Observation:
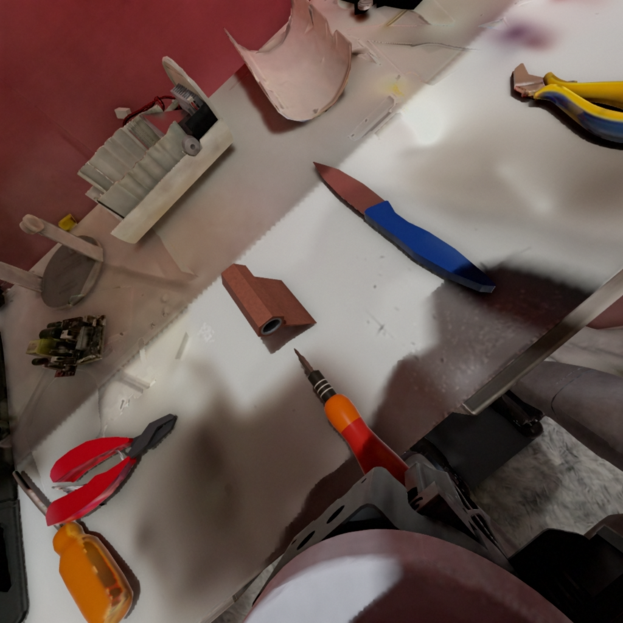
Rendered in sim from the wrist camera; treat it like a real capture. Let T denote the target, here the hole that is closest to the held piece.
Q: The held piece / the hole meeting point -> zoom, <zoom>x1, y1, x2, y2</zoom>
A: <zoom>250, 290, 350, 390</zoom>
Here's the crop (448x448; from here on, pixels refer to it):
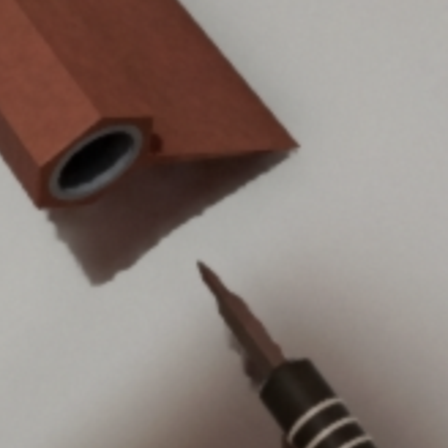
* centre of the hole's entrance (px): (96, 163)
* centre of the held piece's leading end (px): (198, 261)
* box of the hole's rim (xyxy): [58, 131, 134, 193]
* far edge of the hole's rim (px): (109, 179)
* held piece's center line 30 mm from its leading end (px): (314, 419)
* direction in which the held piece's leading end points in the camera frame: [-0.56, -0.65, 0.51]
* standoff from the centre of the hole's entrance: 21 mm
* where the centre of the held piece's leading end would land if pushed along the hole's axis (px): (124, 162)
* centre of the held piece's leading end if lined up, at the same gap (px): (171, 265)

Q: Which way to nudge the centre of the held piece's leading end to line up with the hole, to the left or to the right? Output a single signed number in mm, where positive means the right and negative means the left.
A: -3

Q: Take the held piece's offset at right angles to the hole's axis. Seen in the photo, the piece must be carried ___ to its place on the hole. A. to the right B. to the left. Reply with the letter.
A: B

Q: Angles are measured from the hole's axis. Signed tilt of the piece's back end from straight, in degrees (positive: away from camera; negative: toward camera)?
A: -5.1°

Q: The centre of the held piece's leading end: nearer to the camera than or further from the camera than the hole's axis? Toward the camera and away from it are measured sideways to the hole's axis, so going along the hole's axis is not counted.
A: further

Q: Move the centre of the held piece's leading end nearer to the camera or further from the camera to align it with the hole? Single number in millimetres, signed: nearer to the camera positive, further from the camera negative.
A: +5

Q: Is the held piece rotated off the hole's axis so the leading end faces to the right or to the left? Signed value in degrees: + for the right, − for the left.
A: +0.1
